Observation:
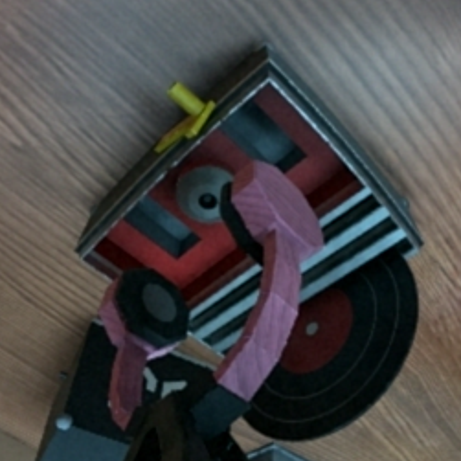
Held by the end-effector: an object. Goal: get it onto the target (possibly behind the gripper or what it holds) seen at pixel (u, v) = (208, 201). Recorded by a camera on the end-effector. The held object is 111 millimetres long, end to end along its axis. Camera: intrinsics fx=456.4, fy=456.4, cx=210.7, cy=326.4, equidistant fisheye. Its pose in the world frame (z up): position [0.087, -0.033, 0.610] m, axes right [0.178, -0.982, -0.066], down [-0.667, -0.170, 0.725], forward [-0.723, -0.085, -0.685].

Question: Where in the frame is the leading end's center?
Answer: (206, 241)
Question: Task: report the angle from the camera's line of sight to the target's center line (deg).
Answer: 31 degrees
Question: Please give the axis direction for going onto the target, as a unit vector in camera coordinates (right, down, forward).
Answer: [0.07, -0.73, 0.69]
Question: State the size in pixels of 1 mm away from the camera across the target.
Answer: 1.5
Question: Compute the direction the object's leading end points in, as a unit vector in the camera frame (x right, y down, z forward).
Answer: [0.08, -0.73, 0.68]
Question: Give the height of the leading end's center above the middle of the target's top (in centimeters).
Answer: 3.22 cm
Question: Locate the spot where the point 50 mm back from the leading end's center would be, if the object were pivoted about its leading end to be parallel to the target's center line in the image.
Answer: (197, 311)
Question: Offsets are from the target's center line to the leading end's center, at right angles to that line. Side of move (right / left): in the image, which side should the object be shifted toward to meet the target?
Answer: Left
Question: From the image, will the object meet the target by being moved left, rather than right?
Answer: Yes
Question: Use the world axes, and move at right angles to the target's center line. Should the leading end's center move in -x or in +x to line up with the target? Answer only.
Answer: +x
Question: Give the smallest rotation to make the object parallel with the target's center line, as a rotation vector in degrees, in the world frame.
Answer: [0, 0, 0]
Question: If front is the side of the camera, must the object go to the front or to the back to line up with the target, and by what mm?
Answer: To the front, 4.3 mm.
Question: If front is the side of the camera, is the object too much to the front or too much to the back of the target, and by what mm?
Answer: Too much to the back, 4.3 mm.
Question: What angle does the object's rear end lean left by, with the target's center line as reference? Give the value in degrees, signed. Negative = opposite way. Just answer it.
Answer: 0
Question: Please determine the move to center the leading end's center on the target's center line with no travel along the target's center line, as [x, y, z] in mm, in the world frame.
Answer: [4.1, 2.3, 0.0]
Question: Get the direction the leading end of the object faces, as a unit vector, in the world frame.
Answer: [0.01, -0.01, -1.00]
